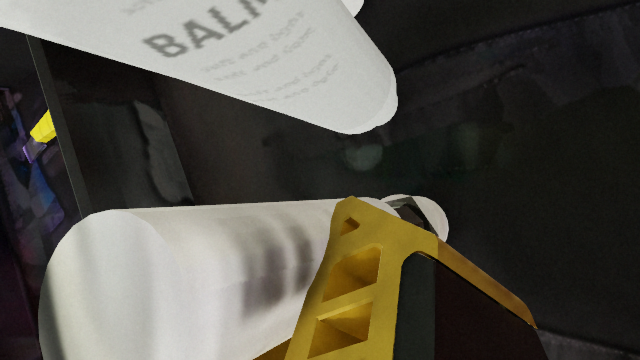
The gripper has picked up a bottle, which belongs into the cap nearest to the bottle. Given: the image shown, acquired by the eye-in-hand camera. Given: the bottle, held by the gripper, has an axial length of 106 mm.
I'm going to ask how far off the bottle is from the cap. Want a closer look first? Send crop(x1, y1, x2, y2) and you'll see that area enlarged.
crop(300, 130, 480, 310)
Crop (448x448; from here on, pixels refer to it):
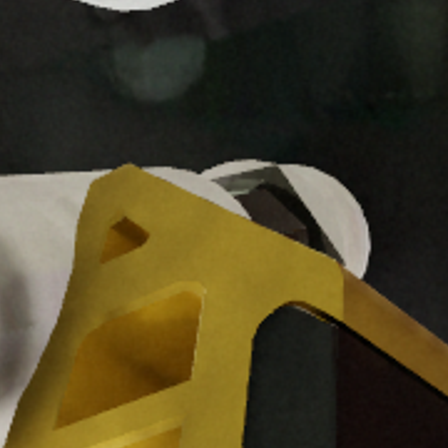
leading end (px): (245, 256)
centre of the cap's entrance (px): (249, 255)
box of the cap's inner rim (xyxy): [176, 179, 325, 331]
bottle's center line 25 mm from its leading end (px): (157, 283)
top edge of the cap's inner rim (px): (249, 179)
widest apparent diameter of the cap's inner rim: 154 px
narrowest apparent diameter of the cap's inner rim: 147 px
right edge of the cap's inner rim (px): (326, 257)
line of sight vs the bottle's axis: 23 deg
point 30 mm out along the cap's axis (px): (180, 273)
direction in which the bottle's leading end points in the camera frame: [0.50, -0.03, 0.86]
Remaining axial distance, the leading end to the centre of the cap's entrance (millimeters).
Unclear when looking along the axis: about 0 to 9 mm. A side view would help.
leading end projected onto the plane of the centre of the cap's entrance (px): (249, 255)
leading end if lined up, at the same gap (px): (245, 256)
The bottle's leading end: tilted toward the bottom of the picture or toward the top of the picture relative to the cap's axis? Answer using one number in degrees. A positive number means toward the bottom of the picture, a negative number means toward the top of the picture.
-3
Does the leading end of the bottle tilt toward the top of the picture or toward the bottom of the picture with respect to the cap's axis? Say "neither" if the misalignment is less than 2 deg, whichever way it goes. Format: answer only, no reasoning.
up
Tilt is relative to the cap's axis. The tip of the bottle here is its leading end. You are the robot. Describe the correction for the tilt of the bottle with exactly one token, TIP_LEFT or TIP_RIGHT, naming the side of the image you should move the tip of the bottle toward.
TIP_LEFT
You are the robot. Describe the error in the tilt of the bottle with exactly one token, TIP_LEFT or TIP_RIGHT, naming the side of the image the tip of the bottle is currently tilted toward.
TIP_RIGHT
